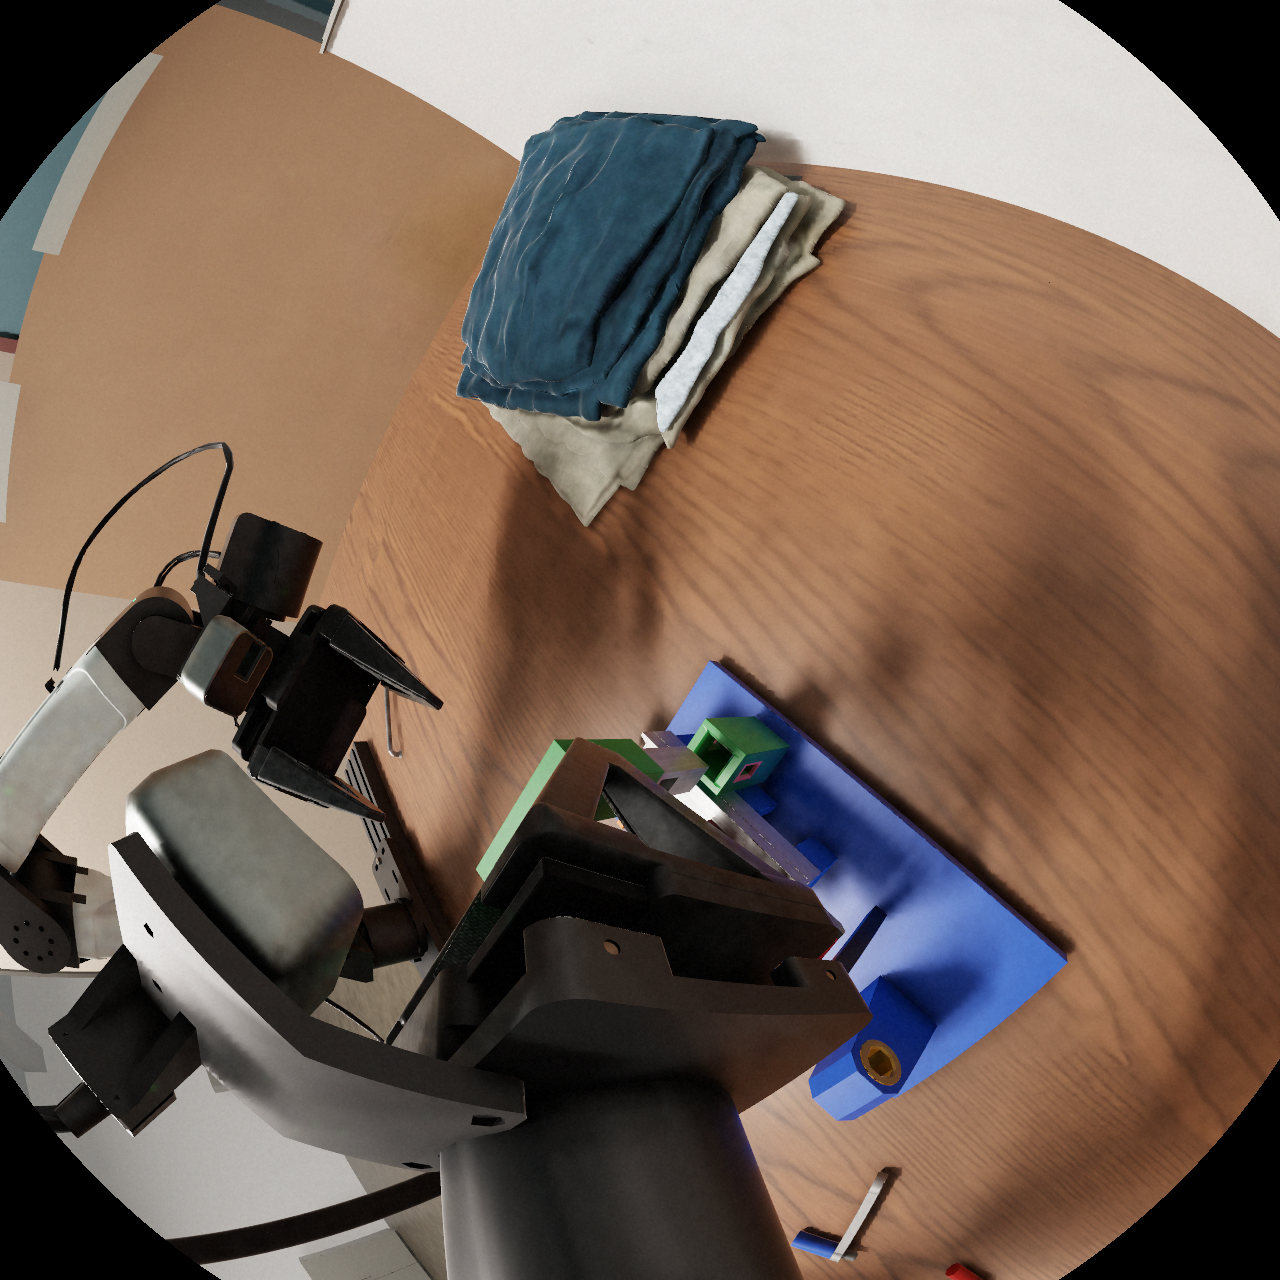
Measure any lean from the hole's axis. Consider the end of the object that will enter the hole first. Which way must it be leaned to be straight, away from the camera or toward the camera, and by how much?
Toward the camera, 5°
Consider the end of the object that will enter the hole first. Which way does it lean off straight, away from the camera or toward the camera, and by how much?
Away from the camera, 5°
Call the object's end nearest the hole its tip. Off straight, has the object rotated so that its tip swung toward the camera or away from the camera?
Away from the camera
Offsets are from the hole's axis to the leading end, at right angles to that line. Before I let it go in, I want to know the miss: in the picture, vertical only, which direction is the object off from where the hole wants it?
Down
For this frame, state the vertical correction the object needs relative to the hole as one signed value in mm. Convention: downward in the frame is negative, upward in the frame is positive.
+3.6 mm
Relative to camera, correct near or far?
Near
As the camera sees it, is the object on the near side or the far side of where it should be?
the far side
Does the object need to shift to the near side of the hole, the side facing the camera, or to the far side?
near
